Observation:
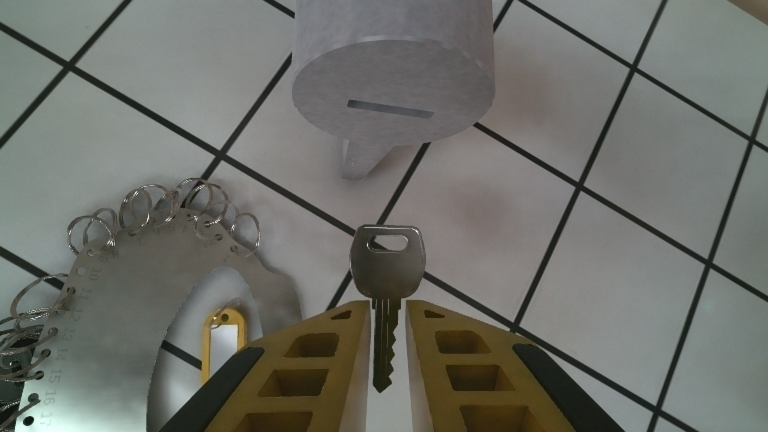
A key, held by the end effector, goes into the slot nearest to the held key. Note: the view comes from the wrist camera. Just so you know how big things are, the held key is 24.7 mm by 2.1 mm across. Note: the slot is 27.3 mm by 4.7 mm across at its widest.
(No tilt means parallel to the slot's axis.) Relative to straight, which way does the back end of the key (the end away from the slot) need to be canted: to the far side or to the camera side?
Camera side
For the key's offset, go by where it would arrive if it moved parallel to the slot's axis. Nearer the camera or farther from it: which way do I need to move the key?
Nearer the camera.
